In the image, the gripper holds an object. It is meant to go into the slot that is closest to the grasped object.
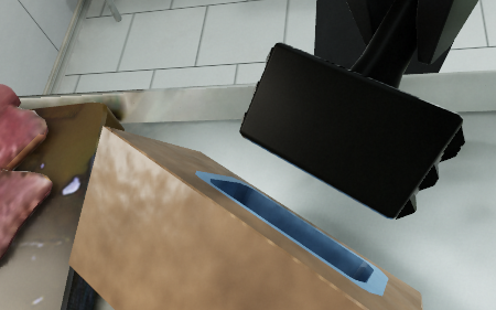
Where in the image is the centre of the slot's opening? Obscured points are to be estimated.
x=291, y=224

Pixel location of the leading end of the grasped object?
x=319, y=177

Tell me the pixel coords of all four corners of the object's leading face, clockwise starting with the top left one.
x=234, y=132, x=271, y=147, x=401, y=219, x=394, y=223

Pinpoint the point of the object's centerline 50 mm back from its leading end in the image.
x=408, y=17

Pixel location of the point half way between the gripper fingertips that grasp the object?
x=413, y=47

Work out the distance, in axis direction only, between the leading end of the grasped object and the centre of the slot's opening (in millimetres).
19.3 mm

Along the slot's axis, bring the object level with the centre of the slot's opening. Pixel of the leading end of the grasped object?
x=292, y=223

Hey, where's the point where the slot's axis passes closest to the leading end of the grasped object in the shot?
x=319, y=177

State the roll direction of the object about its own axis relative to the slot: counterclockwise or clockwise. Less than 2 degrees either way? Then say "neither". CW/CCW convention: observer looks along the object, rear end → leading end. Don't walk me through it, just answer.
neither

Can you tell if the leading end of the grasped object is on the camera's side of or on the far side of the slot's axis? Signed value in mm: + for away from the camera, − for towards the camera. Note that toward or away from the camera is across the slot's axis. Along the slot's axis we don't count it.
+1.8

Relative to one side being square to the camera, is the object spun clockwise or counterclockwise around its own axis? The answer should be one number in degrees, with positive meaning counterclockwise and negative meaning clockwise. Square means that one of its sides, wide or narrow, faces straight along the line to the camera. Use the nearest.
-17

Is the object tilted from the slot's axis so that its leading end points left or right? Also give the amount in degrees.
Right, 1 degree

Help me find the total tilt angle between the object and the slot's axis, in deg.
1 degree
